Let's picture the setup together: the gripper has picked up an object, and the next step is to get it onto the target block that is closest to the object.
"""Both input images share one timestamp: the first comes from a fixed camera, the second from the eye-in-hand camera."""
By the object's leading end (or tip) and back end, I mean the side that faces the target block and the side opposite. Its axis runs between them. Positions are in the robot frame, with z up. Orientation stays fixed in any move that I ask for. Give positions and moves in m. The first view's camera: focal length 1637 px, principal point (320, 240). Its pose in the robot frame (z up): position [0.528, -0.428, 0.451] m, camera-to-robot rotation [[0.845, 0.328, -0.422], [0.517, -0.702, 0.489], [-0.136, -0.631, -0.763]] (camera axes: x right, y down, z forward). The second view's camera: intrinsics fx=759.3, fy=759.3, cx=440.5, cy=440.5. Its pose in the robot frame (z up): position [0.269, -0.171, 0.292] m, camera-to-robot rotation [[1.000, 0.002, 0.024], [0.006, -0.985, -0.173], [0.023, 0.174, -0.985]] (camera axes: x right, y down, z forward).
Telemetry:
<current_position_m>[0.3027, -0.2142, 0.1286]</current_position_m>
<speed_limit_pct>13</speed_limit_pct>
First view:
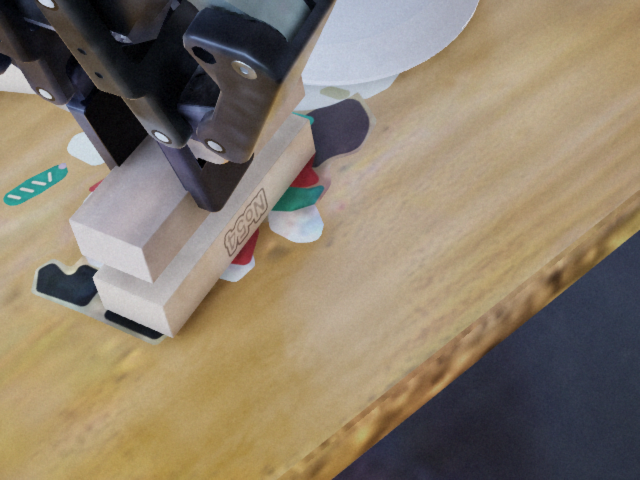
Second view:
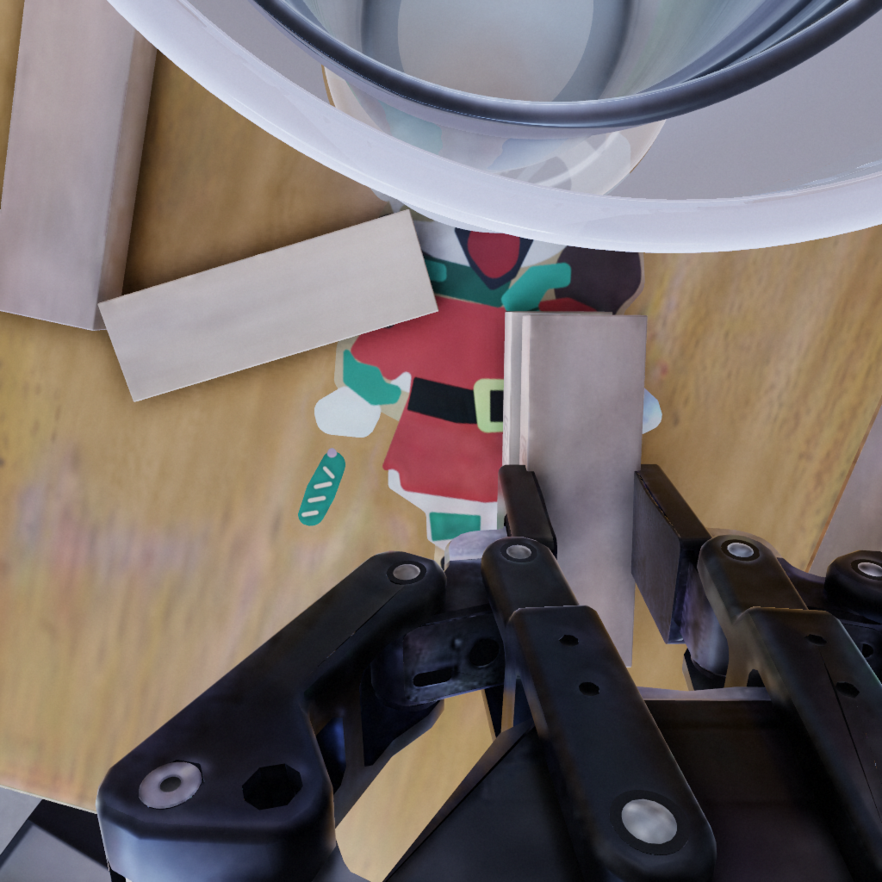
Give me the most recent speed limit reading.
13%

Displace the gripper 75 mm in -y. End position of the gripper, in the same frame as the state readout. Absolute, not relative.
[0.3027, -0.2892, 0.1286]
